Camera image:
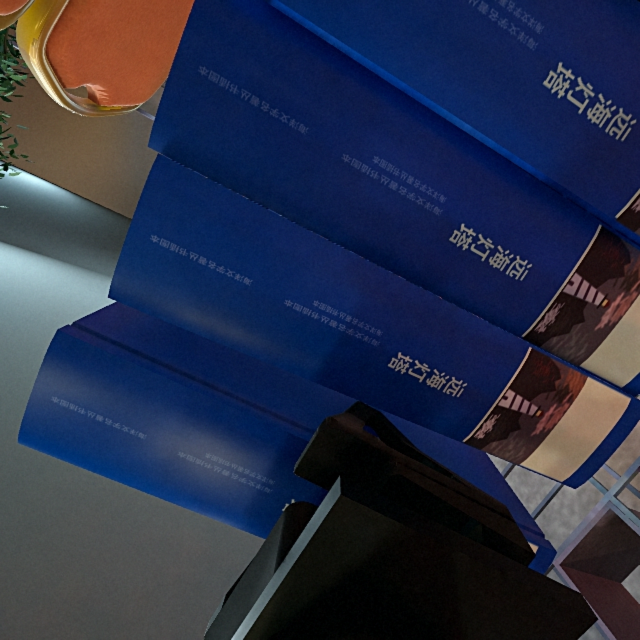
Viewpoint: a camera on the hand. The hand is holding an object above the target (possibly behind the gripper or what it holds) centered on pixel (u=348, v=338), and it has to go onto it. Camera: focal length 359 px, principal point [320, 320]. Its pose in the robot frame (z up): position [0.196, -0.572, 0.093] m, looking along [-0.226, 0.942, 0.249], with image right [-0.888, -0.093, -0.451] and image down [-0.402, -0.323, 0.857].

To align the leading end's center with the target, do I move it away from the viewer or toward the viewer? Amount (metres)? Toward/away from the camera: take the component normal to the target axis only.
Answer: Unclear from this view: probably between 0.008 m away and 0.018 m away. A closer look or another angle would help.

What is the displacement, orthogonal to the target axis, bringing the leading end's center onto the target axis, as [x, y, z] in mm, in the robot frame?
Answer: [-5.0, 10.7, 0.0]

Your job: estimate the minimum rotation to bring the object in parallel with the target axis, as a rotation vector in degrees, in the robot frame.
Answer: [0, -1, 0]

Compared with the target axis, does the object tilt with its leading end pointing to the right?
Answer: yes

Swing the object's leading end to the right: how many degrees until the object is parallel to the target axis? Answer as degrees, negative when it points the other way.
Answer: -1.5

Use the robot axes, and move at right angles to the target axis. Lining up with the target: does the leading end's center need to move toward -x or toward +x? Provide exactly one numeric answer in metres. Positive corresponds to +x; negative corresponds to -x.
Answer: -0.005

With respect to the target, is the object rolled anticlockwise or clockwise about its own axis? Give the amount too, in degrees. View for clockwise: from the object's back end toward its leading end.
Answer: 4.2 deg anticlockwise
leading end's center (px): [328, 368]
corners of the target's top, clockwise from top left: [105, 298], [204, 242], [441, 353], [576, 490]
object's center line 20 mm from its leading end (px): [312, 396]
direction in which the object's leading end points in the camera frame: [0.47, -0.84, -0.25]
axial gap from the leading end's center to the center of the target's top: 0.018 m
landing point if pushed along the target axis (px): [343, 342]
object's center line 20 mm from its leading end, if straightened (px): [313, 396]
